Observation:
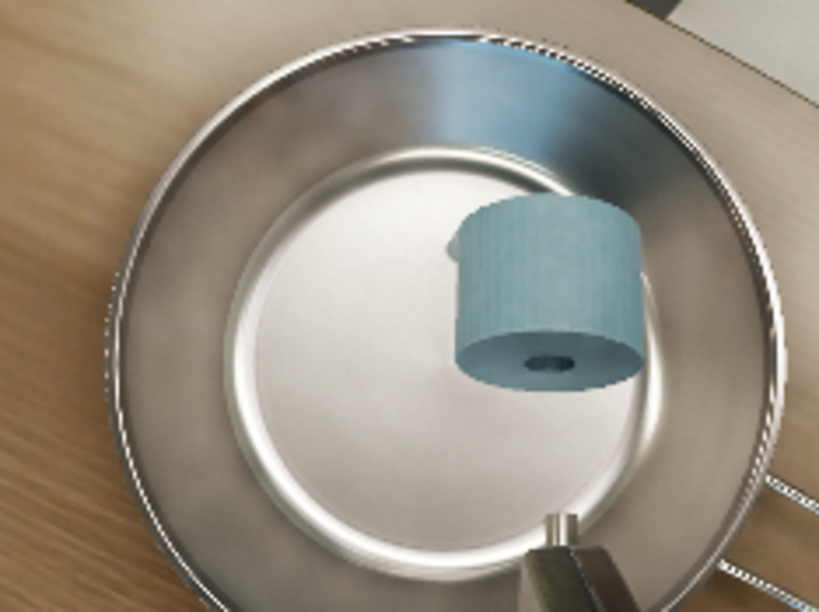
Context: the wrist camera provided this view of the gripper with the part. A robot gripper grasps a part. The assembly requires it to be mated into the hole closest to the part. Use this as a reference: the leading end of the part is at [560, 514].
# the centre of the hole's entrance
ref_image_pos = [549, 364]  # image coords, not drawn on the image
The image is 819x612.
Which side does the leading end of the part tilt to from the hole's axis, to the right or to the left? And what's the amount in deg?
4° left
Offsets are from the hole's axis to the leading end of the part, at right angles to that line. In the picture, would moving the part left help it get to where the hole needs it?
Yes
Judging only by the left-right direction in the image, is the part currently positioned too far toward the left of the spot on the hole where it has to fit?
No
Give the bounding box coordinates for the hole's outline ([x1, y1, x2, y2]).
[523, 355, 575, 372]
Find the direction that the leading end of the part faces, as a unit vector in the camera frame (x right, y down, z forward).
[-0.03, -0.99, 0.10]
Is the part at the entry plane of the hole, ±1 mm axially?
No
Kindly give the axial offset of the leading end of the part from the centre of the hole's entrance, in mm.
26
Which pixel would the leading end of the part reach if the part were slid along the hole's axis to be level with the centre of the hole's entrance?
[561, 365]
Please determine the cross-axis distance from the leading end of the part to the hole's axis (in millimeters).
2
